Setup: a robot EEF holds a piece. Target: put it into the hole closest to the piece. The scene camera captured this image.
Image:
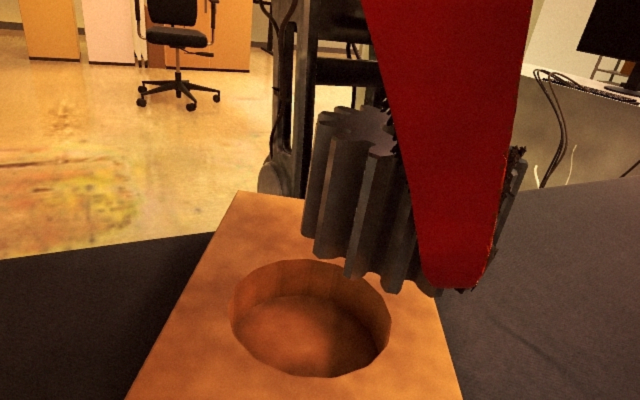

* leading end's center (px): [390, 237]
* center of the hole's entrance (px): [311, 308]
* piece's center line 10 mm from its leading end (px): [400, 199]
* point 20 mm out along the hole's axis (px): [321, 247]
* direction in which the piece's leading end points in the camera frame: [-0.15, 0.89, 0.44]
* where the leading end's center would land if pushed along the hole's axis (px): [368, 325]

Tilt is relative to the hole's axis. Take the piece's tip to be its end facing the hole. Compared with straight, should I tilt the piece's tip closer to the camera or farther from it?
Farther from the camera.

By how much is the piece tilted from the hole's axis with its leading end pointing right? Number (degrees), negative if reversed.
-0.5

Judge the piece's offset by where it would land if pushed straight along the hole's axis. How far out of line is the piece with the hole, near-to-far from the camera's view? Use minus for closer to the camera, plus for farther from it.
-1 mm

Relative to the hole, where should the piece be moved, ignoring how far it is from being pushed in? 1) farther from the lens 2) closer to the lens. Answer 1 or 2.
1
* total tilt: 1.6°
